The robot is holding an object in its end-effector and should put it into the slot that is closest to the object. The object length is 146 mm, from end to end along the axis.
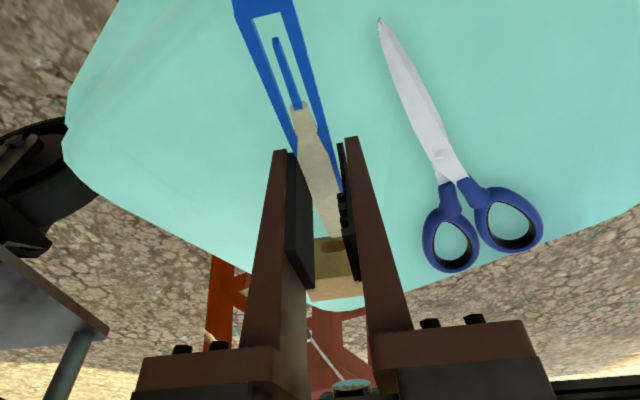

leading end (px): [341, 233]
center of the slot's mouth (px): [333, 246]
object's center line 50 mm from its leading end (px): [325, 187]
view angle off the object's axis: 21.2 deg
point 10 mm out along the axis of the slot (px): [332, 238]
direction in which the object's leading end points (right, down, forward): [0.18, 0.43, 0.88]
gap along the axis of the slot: 2.6 mm
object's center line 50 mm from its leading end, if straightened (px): [336, 176]
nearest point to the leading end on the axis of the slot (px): [333, 244]
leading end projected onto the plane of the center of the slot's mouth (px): [341, 235]

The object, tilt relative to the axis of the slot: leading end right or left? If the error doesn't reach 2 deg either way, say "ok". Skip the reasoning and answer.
right

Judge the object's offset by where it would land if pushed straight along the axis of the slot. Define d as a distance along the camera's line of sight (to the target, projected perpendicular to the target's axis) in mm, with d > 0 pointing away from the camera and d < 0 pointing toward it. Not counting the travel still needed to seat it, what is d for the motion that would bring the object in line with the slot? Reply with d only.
-5.4

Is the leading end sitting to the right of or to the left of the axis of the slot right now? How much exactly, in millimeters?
right, 4.6 mm

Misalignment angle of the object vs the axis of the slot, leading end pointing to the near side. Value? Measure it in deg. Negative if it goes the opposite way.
-5.0

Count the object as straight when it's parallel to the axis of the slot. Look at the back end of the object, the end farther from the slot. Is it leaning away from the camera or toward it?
Toward it
